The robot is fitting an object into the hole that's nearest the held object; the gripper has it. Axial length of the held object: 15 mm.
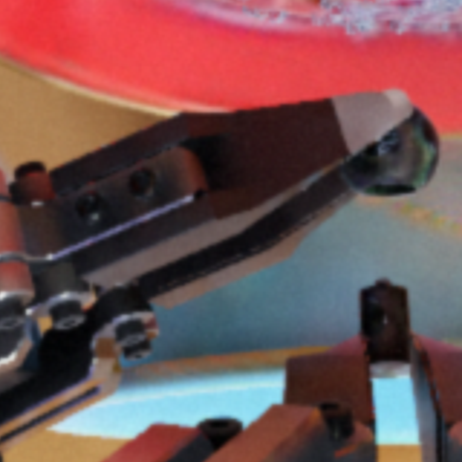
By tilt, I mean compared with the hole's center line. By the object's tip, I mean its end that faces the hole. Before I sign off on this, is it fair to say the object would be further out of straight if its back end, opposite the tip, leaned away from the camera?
No

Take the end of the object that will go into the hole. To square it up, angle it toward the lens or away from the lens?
Toward the lens

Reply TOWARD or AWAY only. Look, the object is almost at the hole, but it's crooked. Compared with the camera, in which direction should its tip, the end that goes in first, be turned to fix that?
TOWARD

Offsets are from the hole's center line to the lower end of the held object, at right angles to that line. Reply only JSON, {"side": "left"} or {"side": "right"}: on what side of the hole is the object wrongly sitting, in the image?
{"side": "left"}

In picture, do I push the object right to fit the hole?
Yes

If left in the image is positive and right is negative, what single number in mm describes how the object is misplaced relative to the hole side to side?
+1.7 mm
